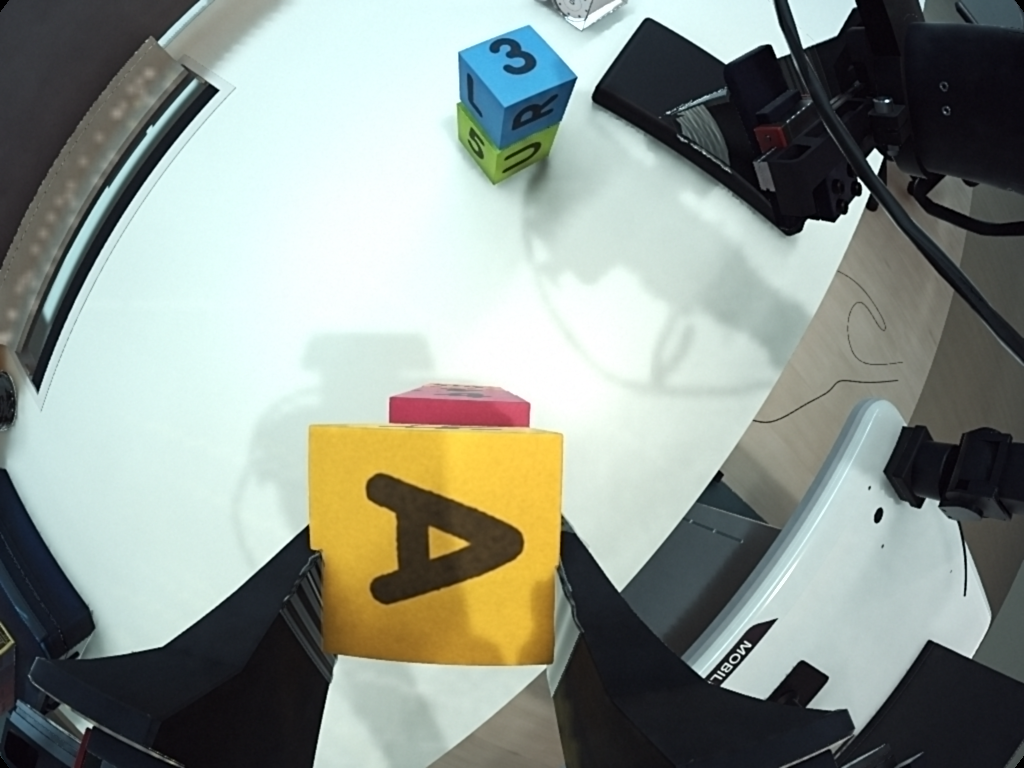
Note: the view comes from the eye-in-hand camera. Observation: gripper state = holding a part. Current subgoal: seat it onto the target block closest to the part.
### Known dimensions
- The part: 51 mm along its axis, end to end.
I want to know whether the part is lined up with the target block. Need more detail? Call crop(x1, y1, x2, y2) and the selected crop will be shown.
crop(300, 340, 670, 710)
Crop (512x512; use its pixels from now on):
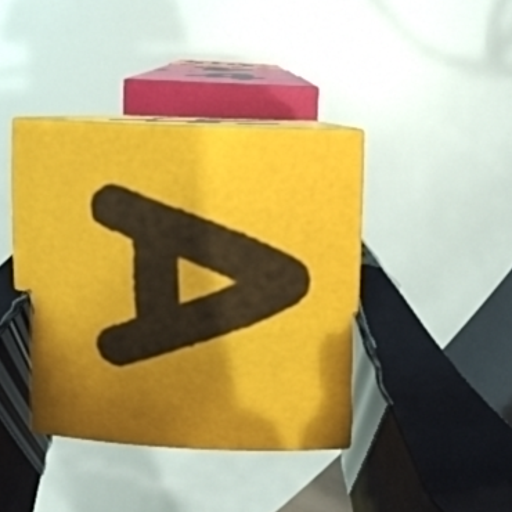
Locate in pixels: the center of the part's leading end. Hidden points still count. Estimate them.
[207, 229]
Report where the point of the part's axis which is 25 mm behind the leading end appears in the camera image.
[197, 257]
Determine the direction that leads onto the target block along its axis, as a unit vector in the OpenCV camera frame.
[-0.08, -0.03, 1.00]
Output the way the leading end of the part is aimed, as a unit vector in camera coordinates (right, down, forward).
[-0.07, 0.08, 0.99]
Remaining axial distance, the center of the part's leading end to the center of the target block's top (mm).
Can't tell exactly when looking along the axis: roughly 11 to 27 mm. A look from the side would settle it.
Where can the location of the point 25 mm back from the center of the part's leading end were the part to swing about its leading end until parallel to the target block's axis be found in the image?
[200, 271]
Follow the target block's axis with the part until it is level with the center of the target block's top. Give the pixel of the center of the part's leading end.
[212, 200]
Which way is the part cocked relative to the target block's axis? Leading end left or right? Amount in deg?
1° right
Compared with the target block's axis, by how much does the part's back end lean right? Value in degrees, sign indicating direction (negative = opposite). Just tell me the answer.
-1
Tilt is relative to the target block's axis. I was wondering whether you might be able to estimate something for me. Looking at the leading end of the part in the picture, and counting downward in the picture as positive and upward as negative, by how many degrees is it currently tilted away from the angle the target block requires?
+6°
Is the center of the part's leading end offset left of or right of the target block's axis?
Left
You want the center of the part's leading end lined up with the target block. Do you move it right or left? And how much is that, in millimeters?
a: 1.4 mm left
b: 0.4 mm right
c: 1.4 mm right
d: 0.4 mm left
c
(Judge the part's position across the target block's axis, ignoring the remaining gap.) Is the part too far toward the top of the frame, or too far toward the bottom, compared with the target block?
Too far toward the bottom
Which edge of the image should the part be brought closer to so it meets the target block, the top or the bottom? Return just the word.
top
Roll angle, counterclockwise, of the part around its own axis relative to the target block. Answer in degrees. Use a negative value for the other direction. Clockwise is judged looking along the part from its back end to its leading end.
+1
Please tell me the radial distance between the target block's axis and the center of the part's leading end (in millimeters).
5.7
